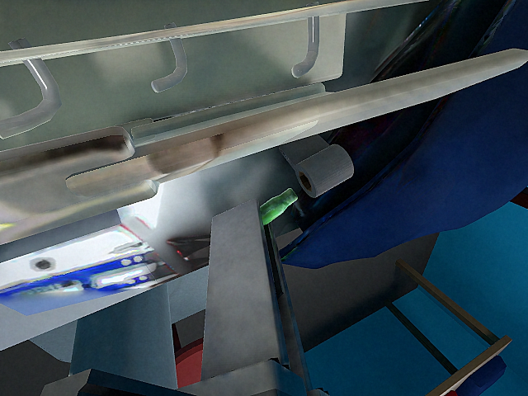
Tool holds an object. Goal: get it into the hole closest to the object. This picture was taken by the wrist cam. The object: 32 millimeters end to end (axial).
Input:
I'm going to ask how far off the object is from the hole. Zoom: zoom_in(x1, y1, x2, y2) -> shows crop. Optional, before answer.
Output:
zoom_in(260, 160, 360, 260)
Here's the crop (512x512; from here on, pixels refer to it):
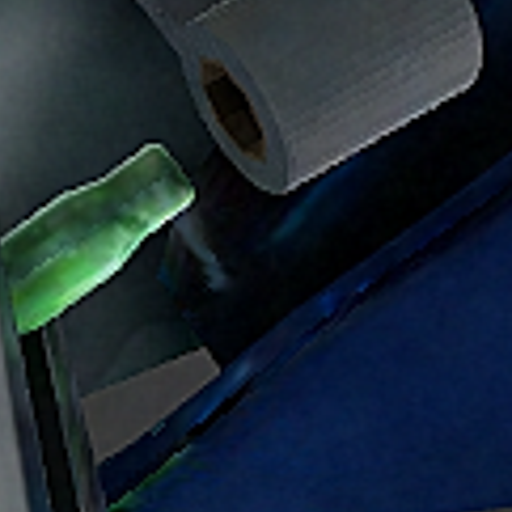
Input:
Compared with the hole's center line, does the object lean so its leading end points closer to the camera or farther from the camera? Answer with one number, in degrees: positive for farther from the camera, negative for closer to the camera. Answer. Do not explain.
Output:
-10
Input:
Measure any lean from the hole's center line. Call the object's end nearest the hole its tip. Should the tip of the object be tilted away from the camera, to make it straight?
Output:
Yes
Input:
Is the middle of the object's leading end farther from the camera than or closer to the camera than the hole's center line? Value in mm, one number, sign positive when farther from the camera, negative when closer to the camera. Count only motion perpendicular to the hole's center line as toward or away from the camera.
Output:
8.7
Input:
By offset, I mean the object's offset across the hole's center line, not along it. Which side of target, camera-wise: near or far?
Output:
Far.
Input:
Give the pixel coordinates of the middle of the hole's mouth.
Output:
(232, 109)
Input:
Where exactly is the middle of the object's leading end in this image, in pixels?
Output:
(176, 168)
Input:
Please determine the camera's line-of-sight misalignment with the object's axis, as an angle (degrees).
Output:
85°
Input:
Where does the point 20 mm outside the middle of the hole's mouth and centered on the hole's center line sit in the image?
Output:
(77, 196)
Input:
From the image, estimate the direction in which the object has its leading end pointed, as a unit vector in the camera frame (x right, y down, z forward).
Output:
[0.81, -0.59, -0.02]
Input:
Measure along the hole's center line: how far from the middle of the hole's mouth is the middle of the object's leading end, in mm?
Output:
6.4 mm
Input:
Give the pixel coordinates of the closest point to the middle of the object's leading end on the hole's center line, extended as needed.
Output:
(183, 136)
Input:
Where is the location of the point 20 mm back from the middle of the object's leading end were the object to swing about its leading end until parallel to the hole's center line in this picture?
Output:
(29, 252)
